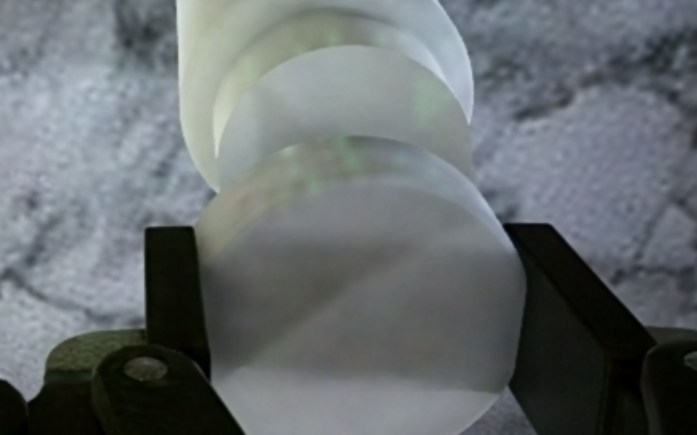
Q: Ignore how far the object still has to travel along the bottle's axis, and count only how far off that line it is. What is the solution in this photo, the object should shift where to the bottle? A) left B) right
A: B
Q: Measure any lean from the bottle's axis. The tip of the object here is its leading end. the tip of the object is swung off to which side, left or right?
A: left
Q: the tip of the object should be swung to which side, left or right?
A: right
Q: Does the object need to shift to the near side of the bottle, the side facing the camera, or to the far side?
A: near
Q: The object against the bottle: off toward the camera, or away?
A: away
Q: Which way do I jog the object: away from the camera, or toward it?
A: toward
